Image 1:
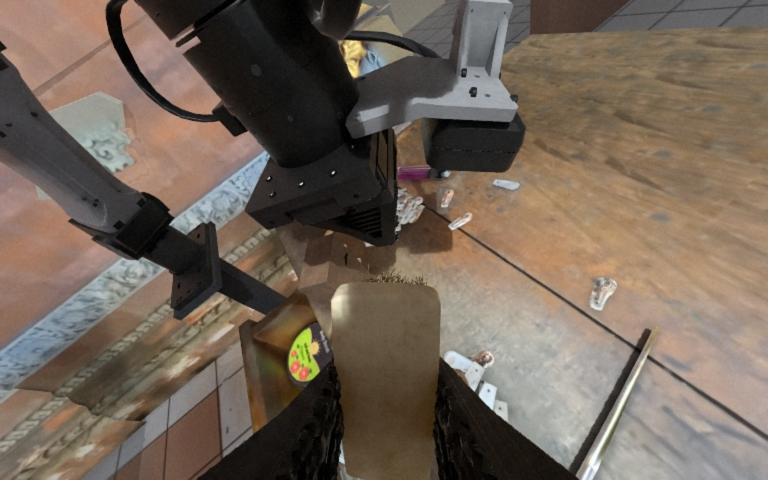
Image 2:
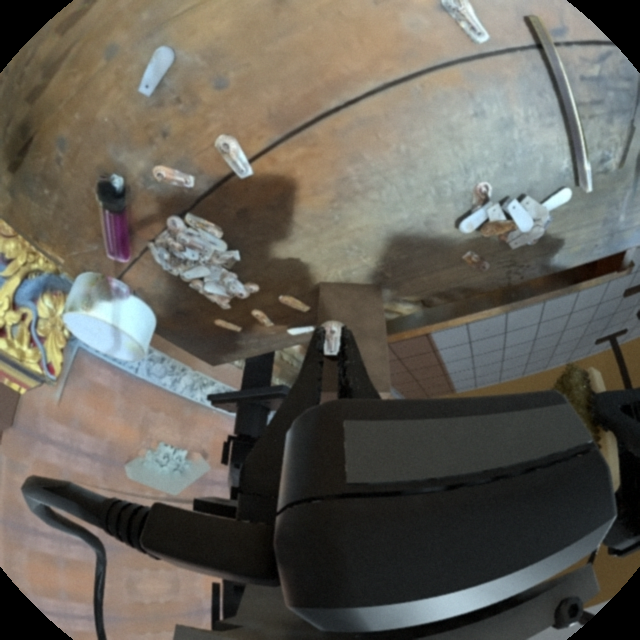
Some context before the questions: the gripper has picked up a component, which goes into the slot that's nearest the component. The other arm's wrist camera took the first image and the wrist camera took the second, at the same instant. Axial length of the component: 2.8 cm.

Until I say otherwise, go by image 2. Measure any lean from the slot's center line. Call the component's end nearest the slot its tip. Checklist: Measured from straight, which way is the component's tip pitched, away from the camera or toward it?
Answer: The tip is pitched 7° toward the camera.

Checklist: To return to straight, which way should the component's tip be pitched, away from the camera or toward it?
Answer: The tip should be pitched 7° away from the camera.

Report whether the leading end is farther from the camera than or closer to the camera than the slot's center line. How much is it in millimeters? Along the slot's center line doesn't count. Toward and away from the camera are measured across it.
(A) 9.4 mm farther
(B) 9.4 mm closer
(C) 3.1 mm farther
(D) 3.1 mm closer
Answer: B
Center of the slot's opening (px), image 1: (345, 258)
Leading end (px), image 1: (365, 242)
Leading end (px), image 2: (330, 354)
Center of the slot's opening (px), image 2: (334, 357)
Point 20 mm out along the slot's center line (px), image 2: (336, 343)
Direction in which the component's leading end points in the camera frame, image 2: [-0.01, 0.63, 0.78]
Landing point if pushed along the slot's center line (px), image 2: (328, 370)
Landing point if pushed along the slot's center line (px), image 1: (340, 249)
